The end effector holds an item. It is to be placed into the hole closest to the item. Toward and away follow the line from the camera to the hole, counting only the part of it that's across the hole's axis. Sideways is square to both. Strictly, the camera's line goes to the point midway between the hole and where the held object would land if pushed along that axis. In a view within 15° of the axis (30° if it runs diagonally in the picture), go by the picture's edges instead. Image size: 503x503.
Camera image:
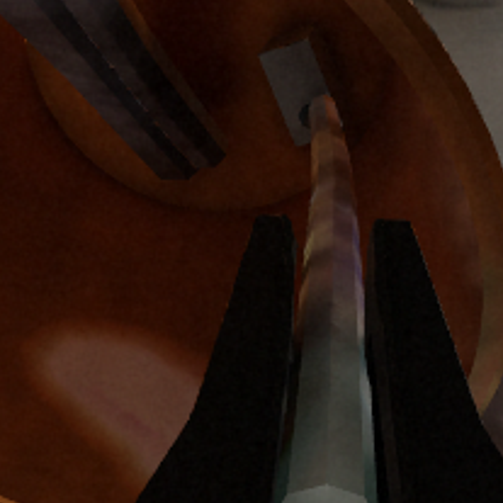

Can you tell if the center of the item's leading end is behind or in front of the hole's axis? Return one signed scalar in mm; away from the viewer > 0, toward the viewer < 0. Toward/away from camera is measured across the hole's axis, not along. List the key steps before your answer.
Leading end at [322, 107], hole at [313, 116]
Gap along the axis ≈ 3.8 mm
Pushed straight in, it lands at [324, 104]
Its miss has a component of 15.2 px toward the viewer
Scale that way ≈ 2.46 px/mm
Offset = 15.2 / 2.46 = 6.2 mm
=> -6.2
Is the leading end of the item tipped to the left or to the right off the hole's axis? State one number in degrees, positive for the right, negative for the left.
-4
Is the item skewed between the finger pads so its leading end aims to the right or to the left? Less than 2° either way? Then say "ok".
ok
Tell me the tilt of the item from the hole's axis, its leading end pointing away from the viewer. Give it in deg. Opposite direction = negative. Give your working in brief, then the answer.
Leading end at [322, 107]
50 mm back along its center line: [323, 136]
If it were straight, that would be at [302, 159]
The difference has a component of 28.3 px toward the viewer
At about 2.89 px/mm, that's 28.3 / 2.89 = 9.8 mm
Its rear end leans asin(9.8 / 50) = 11° that way, so its leading end points away from the viewer
=> 11
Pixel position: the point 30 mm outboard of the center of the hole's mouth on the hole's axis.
[301, 146]
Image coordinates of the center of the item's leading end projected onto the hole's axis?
[312, 120]
